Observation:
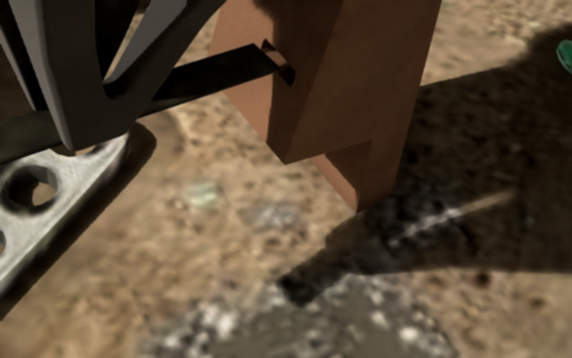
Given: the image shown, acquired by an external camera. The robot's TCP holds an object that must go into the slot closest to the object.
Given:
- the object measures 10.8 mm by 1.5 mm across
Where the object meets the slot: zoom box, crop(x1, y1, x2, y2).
crop(110, 0, 380, 270)
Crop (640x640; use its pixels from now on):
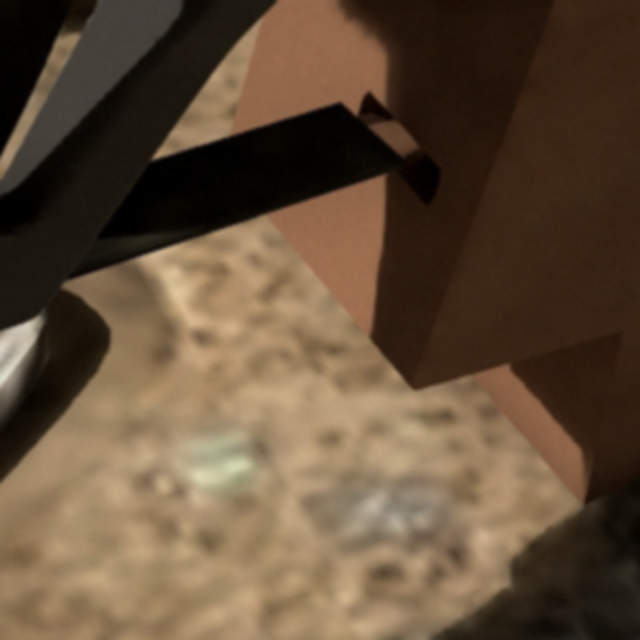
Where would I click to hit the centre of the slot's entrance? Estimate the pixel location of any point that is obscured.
(397, 147)
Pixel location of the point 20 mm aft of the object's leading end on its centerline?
(217, 184)
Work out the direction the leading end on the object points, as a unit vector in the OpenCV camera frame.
[0.74, -0.31, 0.60]
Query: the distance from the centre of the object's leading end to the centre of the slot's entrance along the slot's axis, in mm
6.8 mm
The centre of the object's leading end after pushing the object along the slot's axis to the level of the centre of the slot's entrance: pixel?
(424, 122)
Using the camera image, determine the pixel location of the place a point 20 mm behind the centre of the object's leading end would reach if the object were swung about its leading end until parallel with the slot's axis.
(208, 169)
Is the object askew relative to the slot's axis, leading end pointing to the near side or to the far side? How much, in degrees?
Far side, 2°
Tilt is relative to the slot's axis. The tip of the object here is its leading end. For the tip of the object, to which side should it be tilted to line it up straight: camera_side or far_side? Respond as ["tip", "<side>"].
["tip", "camera_side"]
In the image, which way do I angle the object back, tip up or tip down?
Tip down
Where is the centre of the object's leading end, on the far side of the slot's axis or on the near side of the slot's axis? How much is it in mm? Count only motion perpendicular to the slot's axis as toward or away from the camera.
Near side, 5.5 mm
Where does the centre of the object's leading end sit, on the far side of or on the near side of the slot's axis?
Near side
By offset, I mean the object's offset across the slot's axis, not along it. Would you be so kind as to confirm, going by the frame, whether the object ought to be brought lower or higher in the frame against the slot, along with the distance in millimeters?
Lower, 1.9 mm
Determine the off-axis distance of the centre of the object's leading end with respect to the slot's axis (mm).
5.9 mm
